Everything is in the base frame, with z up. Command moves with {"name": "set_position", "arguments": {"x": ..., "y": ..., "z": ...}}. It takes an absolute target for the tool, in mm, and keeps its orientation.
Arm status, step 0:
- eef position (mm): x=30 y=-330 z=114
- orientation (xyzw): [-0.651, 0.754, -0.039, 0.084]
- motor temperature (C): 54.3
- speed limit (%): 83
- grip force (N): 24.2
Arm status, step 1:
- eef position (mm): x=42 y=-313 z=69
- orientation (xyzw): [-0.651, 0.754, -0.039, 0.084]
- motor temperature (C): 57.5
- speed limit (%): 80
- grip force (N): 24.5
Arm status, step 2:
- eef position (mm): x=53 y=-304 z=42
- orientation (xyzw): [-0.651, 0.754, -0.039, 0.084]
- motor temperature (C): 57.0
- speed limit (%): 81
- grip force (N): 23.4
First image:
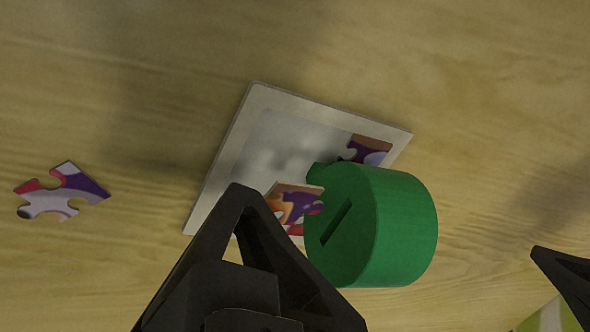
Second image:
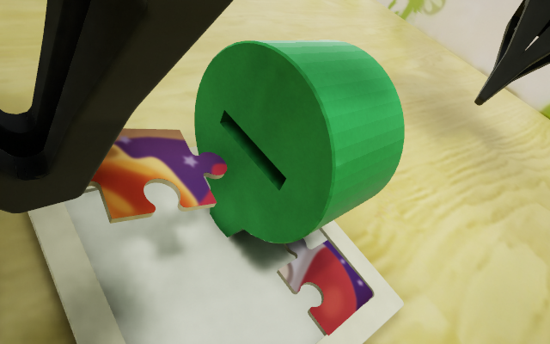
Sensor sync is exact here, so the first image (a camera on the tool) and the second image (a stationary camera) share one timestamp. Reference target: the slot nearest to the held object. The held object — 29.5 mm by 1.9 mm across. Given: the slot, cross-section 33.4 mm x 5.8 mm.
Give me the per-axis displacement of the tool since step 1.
x=11 y=9 z=-27
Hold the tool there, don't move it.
{"name": "set_position", "arguments": {"x": 53, "y": -304, "z": 42}}
